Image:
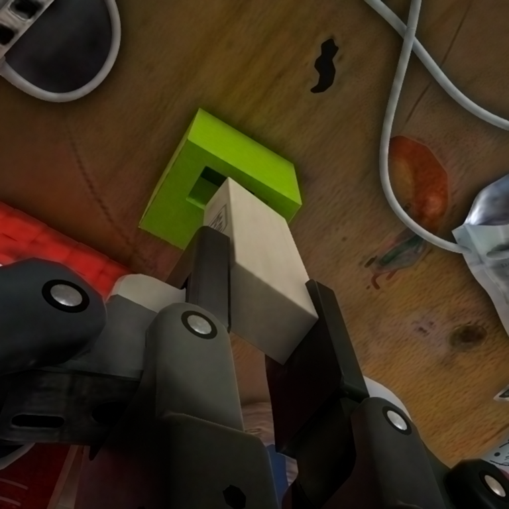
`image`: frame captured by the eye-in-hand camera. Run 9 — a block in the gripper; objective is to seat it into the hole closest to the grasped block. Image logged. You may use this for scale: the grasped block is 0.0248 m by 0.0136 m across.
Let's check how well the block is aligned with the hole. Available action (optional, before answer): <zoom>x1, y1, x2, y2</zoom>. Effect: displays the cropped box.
<zoom>110, 130, 410, 430</zoom>
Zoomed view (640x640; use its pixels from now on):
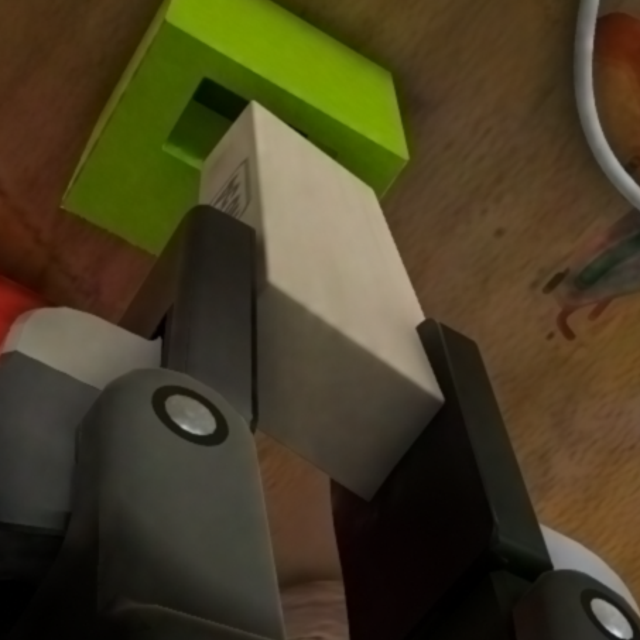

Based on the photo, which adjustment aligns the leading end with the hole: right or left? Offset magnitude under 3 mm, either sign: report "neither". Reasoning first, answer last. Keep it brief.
Leading end at (288, 177), hole at (250, 150)
Gap along the axis ≈ 12.5 mm
Pushed straight in, it lands at (289, 147)
Its miss has a component of 38.5 px right
Scale that way ≈ 5.87 px/mm
Offset = 38.5 / 5.87 = 6.6 mm
Final answer: left

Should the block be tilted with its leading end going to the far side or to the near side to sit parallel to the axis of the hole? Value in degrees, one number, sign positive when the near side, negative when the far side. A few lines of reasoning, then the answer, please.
Leading end at (288, 177)
50 mm back along its center line: (309, 301)
If it were straight, that would be at (283, 347)
The difference has a component of 45.6 px to the near side
At about 7.13 px/mm, that's 45.6 / 7.13 = 6.4 mm
Its tail end leans asin(6.4 / 50) = 7° that way, so its leading end points to the far side
Final answer: 7

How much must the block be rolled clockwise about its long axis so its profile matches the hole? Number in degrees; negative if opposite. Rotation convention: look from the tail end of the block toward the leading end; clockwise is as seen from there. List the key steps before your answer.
Across its leading end, its midline runs from (262, 210) to (314, 144)
Matched to the hole, that would run from (266, 212) to (310, 142)
So it's rolled about 7° clockwise
Final answer: -7

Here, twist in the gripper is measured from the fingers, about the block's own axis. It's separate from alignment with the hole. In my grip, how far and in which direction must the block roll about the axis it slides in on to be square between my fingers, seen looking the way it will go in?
7° counterclockwise

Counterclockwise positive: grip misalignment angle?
-7°

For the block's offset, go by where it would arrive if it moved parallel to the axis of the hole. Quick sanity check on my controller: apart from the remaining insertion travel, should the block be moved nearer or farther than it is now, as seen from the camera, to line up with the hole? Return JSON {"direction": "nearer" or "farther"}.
{"direction": "farther"}

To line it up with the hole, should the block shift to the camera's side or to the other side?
the other side

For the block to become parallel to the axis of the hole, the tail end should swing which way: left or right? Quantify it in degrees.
left, 3°
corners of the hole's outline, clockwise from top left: (204, 75), (339, 152), (293, 221), (160, 148)
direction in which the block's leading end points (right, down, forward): [-0.07, -0.37, 0.93]
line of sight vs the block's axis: 17°
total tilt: 8°
